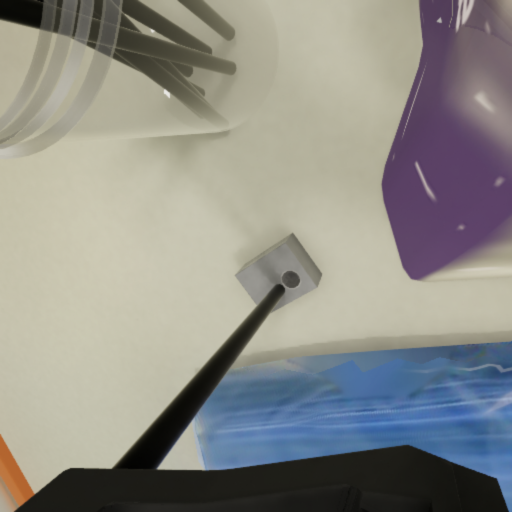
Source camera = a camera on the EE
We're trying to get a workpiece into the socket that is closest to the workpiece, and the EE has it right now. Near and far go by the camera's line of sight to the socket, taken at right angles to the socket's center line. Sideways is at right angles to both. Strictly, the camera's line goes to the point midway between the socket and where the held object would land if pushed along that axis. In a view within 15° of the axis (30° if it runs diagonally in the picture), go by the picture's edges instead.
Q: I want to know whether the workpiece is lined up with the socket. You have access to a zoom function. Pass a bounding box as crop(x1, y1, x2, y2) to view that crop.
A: crop(250, 230, 350, 330)
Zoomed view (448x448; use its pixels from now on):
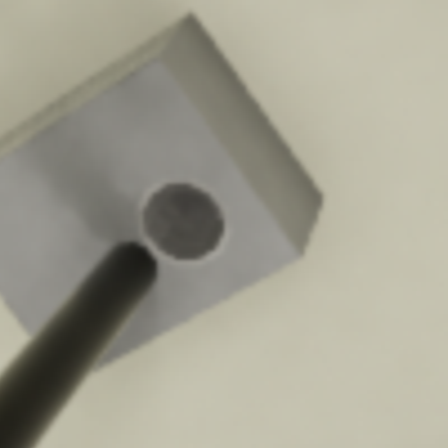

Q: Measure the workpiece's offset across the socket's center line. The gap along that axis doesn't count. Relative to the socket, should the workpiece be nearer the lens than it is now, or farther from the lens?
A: Nearer

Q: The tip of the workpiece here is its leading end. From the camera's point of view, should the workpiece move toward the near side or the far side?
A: Toward the near side.

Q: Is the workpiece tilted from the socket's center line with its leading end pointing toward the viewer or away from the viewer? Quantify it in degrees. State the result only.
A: away, 9°

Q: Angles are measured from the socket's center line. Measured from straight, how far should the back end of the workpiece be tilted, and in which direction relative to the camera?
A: 9°, away from the camera
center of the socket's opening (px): [183, 222]
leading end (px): [130, 269]
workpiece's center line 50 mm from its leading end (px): [45, 375]
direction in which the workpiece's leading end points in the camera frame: [0.27, -0.17, 0.95]
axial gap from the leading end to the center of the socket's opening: 11.4 mm
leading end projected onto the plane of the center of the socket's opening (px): [147, 239]
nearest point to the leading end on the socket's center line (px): [167, 251]
